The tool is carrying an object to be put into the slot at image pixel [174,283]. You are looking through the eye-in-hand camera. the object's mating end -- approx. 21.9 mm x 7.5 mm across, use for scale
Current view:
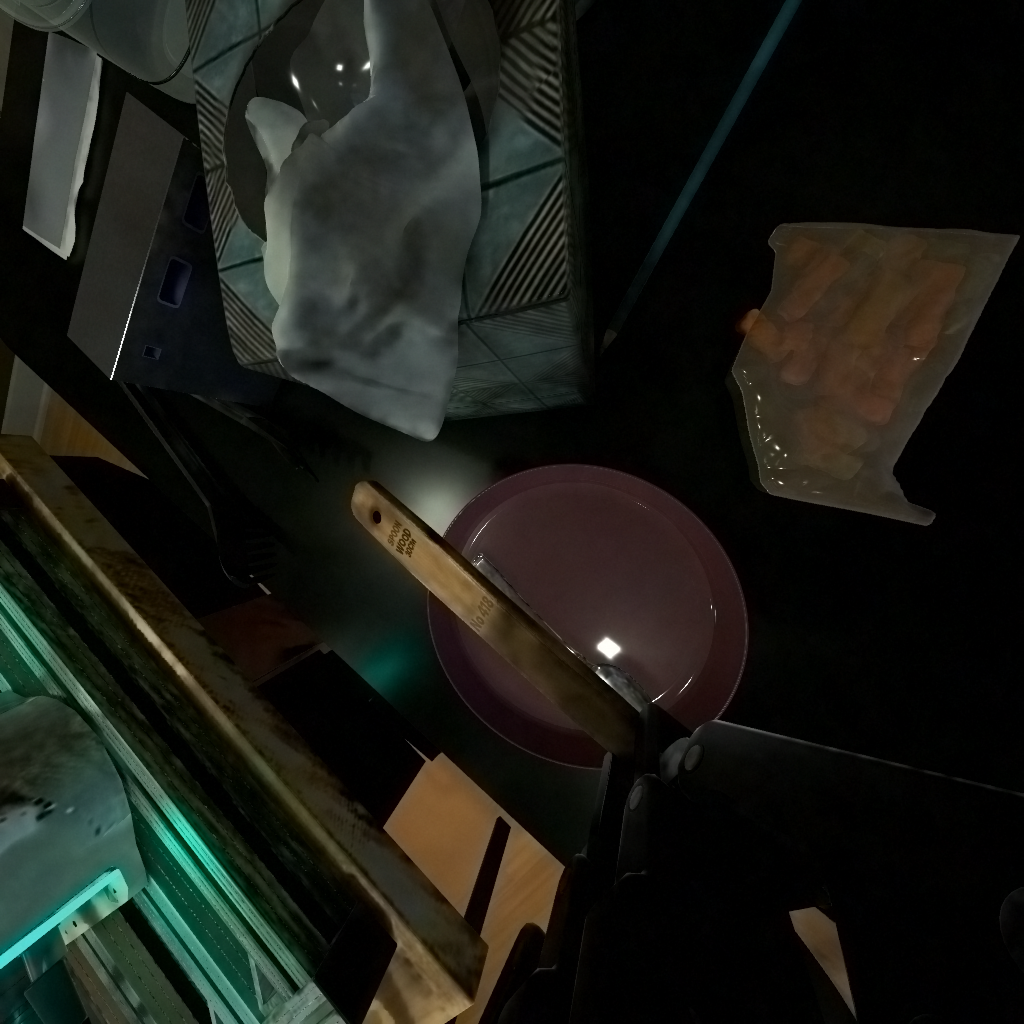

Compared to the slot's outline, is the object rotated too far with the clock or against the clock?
against
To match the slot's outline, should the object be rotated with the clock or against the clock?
with
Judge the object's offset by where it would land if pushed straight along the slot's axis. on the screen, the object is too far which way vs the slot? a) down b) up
a
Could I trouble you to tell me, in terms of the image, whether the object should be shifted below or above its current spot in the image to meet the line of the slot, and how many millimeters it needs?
Above, 15.8 mm
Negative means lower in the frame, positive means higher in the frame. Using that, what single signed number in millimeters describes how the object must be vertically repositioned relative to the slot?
+15.8 mm
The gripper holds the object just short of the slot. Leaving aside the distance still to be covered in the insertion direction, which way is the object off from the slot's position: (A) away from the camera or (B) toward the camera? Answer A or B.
A
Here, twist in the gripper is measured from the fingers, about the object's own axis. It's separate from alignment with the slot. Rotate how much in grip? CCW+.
-10°
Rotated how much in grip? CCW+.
+10°
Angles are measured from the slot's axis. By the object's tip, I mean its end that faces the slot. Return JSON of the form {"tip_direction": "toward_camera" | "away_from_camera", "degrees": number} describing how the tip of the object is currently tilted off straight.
{"tip_direction": "away_from_camera", "degrees": 15}
